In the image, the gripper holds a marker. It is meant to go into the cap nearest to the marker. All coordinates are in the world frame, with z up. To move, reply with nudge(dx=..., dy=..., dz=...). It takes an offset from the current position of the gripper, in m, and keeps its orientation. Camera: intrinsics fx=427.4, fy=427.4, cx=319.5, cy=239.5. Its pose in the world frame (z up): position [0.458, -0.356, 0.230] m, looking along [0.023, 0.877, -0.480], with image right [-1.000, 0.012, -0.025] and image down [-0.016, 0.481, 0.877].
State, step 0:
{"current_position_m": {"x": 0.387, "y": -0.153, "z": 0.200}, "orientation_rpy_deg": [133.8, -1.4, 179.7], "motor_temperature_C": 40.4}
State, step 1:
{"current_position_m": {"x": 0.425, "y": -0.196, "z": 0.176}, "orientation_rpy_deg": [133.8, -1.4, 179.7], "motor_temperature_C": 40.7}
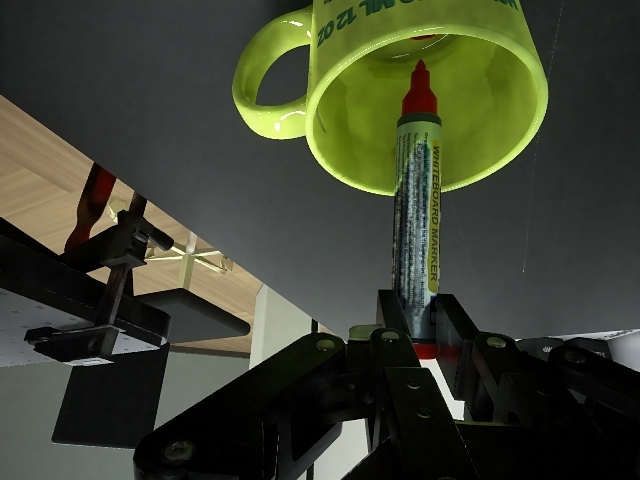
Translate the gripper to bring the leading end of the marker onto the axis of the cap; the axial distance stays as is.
nudge(dx=-0.001, dy=0.004, dz=-0.002)

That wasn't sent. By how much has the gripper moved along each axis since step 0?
{"x": 0.038, "y": -0.043, "z": -0.024}

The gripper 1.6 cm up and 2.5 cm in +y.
nudge(dx=0.000, dy=0.025, dz=0.016)
